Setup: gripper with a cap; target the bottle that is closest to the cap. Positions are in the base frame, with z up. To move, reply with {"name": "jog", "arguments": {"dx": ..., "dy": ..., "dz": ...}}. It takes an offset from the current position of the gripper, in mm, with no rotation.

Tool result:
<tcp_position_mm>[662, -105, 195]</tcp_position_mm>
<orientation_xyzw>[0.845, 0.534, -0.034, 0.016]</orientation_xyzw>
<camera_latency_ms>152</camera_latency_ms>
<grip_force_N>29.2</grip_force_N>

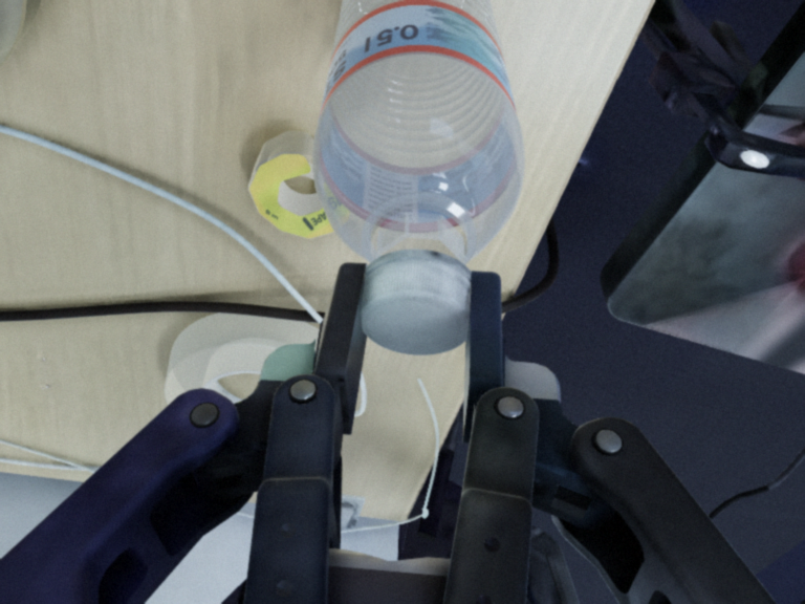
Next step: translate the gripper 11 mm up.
{"name": "jog", "arguments": {"dx": 0, "dy": 0, "dz": 11}}
